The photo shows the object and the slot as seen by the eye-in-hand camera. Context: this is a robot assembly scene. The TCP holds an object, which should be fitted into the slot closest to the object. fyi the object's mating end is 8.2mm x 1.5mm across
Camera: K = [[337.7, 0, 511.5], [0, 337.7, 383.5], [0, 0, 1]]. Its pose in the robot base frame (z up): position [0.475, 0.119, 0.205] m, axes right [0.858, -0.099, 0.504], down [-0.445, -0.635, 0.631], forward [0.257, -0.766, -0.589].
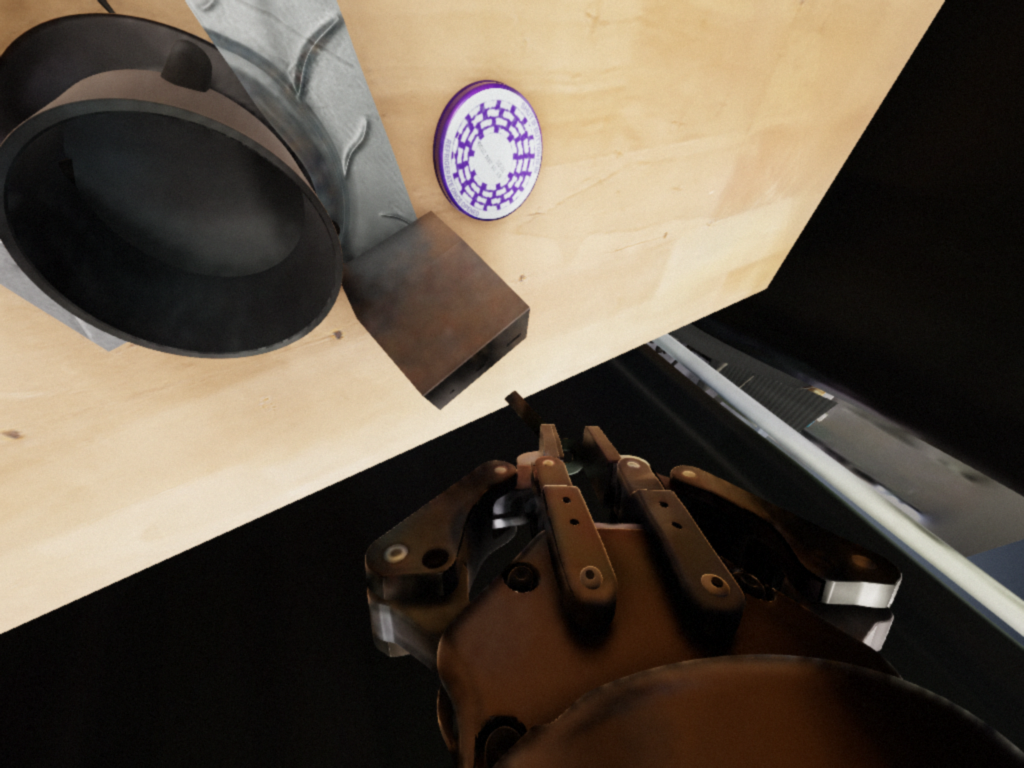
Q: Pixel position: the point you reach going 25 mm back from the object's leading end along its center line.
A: (540, 427)

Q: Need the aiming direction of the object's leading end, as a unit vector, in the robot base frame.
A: [-0.19, 0.33, -0.92]

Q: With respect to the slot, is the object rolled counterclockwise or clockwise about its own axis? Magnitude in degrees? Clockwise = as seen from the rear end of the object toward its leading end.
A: Can't tell exactly from this view: somewhere between 32.0° clockwise and 1.0° clockwise. A closer look or another angle would help.

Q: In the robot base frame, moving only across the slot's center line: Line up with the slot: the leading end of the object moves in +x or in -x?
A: -x

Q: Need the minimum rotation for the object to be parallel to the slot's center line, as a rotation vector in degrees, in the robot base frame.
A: [4, 1, 0]

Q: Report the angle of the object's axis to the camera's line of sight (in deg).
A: 77.0

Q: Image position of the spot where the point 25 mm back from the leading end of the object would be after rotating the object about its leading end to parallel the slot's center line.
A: (540, 428)

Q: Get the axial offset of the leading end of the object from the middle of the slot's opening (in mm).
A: 20

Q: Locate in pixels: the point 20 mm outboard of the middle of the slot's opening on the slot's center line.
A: (508, 392)

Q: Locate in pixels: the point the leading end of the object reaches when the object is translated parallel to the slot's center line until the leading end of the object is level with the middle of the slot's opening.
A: (485, 367)

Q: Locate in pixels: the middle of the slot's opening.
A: (483, 365)

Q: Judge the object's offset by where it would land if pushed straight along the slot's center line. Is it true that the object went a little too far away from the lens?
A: Yes

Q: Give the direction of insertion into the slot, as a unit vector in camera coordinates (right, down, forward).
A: [-0.67, -0.72, 0.18]

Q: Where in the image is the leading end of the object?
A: (509, 394)

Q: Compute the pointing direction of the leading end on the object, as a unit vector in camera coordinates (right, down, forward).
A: [-0.66, -0.71, 0.24]

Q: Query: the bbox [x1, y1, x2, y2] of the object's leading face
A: [503, 389, 514, 398]

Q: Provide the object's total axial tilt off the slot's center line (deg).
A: 3.9
